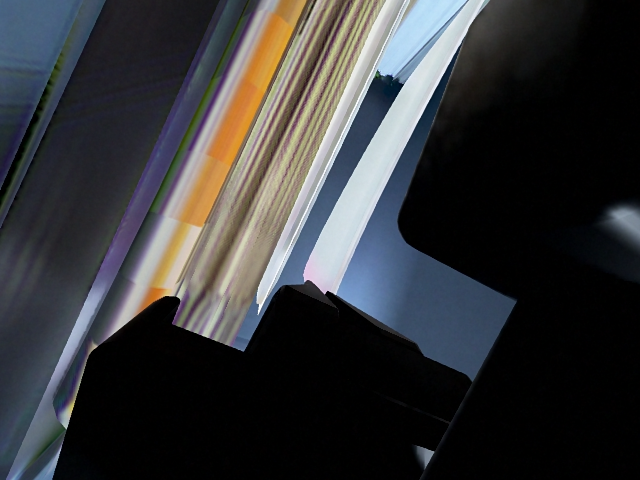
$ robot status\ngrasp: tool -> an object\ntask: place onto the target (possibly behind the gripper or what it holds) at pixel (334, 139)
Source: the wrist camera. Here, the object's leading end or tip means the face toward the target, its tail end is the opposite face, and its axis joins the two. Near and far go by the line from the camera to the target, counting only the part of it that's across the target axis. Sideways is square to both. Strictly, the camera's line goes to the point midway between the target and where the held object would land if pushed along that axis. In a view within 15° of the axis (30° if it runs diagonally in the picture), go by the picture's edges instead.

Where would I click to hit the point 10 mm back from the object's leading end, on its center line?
[372, 179]
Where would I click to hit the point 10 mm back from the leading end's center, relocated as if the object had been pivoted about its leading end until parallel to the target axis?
[372, 179]
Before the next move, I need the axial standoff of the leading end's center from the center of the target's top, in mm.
28.1 mm
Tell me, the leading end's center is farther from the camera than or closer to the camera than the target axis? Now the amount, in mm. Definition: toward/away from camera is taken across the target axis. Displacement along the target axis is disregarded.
Can't tell exactly from this view: somewhere between 4.0 mm closer and 21.0 mm farther. I'd look again from closer, or from another side.
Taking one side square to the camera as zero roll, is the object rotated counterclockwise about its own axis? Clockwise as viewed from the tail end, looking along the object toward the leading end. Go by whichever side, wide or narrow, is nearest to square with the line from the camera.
no
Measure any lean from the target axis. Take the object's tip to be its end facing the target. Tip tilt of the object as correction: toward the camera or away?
As correction, the tip should be tilted 4° toward the camera.
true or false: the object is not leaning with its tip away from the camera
false
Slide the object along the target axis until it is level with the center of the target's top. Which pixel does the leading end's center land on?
[326, 153]
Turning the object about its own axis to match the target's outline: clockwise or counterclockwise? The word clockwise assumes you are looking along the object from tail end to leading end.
clockwise
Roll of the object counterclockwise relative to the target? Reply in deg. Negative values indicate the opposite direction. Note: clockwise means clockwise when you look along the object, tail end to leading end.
4
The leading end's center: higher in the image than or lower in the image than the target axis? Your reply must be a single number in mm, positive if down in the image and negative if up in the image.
10.0
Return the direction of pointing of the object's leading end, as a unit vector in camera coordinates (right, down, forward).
[-0.88, -0.44, -0.17]
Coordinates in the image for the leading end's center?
[360, 172]
